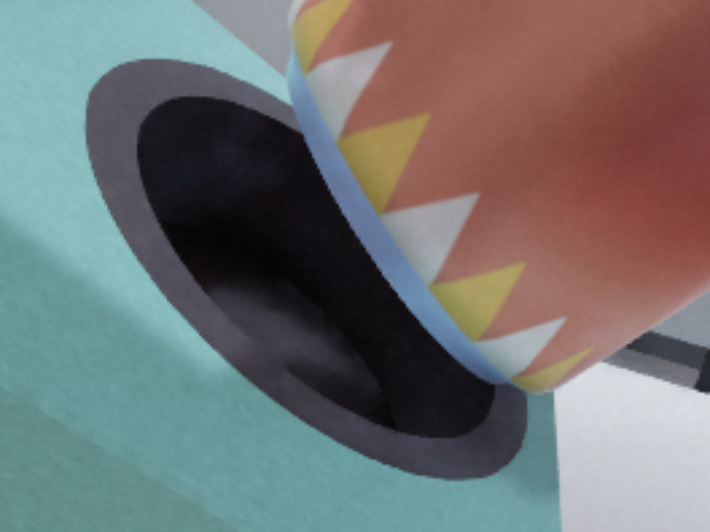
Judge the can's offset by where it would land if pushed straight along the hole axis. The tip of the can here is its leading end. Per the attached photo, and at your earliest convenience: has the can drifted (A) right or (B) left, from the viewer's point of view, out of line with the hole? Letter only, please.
A

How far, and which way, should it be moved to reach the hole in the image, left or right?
4.7 mm left

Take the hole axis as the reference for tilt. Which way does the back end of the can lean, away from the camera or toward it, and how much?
Away from the camera, 10 degrees.

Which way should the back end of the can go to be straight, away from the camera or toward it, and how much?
Toward the camera, 10 degrees.

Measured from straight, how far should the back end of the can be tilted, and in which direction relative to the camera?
10°, toward the camera

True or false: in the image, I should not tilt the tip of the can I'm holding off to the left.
True

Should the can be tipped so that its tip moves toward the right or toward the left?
Its tip should move toward the right.

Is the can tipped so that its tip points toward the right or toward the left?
Its tip points toward the left.

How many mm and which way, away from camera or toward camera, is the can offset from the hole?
2.1 mm away from the camera.
